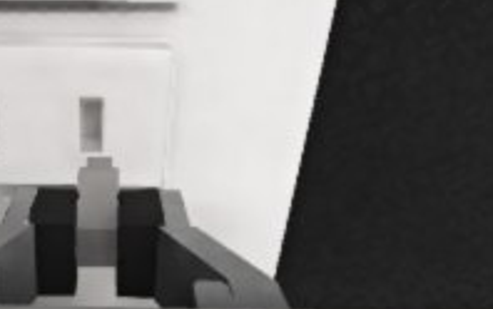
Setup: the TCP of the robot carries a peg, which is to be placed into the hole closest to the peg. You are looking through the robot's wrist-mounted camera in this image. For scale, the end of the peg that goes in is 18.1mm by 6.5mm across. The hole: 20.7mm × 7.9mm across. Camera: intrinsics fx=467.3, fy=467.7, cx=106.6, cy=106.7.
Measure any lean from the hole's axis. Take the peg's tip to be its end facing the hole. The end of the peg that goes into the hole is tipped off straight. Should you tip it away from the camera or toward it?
toward
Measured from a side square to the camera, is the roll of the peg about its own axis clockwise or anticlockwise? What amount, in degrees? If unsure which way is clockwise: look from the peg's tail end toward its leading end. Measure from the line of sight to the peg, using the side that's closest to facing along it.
2° anticlockwise
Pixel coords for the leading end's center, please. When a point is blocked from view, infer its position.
(99, 188)
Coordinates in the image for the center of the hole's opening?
(91, 125)
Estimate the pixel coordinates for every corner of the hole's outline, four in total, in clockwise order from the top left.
(78, 97), (103, 97), (102, 153), (79, 152)
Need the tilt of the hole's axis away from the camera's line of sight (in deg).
28
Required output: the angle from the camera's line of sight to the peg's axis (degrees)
29
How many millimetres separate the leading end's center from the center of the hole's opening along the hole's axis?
35 mm
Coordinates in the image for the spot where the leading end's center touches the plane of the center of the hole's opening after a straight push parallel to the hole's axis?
(102, 126)
